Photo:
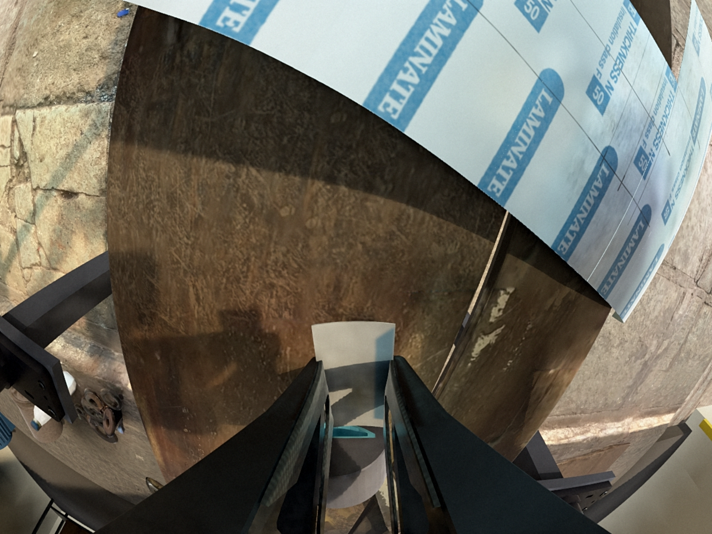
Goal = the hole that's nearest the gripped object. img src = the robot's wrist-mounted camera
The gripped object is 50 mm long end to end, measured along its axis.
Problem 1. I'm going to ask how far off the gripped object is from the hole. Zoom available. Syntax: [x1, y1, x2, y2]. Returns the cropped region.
[270, 260, 480, 470]
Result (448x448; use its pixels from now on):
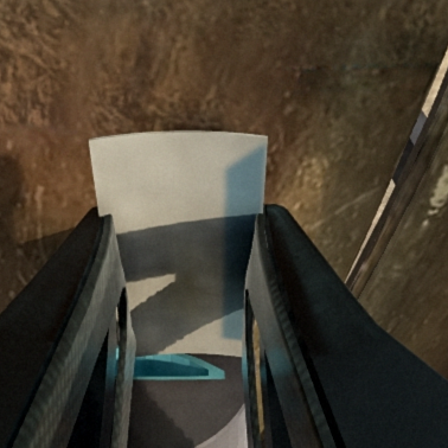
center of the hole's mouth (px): [132, 361]
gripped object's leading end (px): [186, 355]
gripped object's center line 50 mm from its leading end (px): [177, 135]
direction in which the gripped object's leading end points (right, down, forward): [0.02, 0.89, 0.46]
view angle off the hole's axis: 39 deg
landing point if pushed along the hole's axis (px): [187, 371]
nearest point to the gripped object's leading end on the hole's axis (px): [130, 345]
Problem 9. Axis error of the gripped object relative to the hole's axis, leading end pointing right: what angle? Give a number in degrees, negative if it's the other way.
0
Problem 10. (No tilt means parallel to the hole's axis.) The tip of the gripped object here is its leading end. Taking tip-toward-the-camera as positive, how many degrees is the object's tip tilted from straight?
-6 degrees
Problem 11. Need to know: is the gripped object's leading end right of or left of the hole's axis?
right
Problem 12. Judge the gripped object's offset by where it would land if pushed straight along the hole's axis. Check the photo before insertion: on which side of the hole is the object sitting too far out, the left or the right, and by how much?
The right, 9.8 mm
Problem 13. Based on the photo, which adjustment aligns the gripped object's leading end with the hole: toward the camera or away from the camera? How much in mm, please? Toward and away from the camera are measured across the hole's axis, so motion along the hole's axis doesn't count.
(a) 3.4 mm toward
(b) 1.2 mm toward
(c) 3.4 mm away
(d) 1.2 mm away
c
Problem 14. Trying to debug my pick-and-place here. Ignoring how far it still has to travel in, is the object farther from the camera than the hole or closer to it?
Closer
